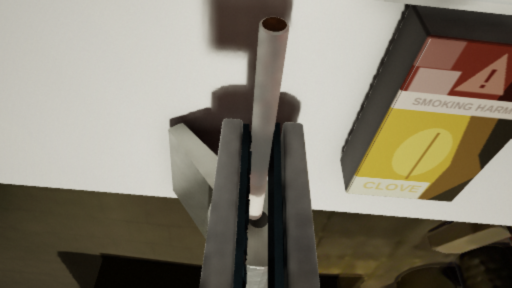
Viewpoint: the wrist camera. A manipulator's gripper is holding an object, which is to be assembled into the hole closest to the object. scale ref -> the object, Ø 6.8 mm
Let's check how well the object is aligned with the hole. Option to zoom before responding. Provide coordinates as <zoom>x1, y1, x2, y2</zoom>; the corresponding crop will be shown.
<zoom>210, 170, 310, 270</zoom>
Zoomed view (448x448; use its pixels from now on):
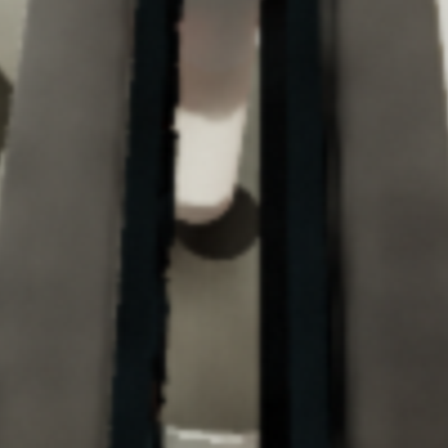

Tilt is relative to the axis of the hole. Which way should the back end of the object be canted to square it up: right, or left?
It should be canted right.

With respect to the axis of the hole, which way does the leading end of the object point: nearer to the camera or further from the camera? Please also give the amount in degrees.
further, 4°

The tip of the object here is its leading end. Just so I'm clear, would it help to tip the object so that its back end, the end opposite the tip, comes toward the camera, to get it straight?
No

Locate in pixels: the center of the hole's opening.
(215, 218)

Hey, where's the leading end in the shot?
(196, 191)

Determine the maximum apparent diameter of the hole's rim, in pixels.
94 px

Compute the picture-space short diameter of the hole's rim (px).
82 px

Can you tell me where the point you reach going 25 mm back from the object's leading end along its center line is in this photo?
(212, 42)

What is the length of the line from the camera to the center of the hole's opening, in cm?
15.5 cm

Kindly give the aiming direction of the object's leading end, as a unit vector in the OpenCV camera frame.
[-0.06, 0.62, 0.78]

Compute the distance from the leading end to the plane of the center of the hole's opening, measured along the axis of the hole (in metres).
0.0035 m

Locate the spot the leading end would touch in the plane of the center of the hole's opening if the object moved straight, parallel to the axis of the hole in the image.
(191, 210)
